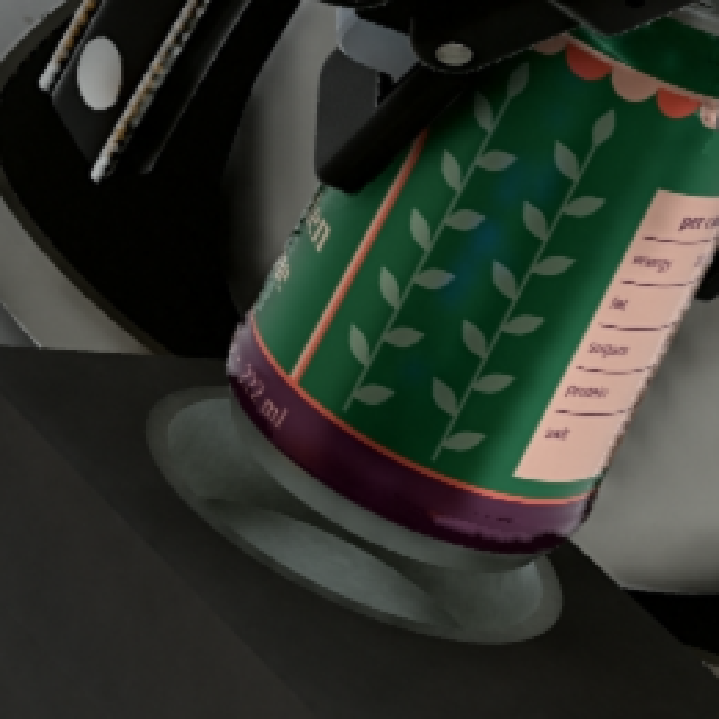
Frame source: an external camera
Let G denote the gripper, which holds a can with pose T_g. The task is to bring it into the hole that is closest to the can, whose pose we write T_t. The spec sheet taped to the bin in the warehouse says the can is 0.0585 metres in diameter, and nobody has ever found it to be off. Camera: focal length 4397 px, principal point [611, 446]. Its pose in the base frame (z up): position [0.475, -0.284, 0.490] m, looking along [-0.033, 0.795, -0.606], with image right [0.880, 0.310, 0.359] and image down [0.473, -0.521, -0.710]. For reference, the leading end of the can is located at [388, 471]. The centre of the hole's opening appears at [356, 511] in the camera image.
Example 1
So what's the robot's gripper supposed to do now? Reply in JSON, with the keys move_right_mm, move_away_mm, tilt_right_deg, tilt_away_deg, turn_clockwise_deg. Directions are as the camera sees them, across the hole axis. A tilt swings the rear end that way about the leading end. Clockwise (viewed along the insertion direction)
{"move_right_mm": -1.5, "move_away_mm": 4.2, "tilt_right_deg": -1, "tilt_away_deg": 2, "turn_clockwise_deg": 0}
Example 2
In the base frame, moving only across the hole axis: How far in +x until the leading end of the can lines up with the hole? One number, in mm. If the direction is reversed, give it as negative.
-1.9
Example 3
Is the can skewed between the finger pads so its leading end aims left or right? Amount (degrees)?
0°
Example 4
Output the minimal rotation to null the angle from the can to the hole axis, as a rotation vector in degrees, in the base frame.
[-2, -1, 0]
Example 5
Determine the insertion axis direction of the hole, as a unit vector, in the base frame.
[0.00, -0.29, -0.96]
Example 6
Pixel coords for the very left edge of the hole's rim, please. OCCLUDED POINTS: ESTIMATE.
[172, 419]
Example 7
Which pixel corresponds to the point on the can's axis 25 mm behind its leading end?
[460, 331]
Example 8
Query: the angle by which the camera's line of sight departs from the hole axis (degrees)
67°
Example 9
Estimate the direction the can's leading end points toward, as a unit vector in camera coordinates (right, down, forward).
[-0.44, 0.81, 0.38]
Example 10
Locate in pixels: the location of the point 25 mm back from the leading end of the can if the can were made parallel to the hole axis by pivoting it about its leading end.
[459, 328]
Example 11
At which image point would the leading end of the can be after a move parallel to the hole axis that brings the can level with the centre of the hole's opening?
[360, 525]
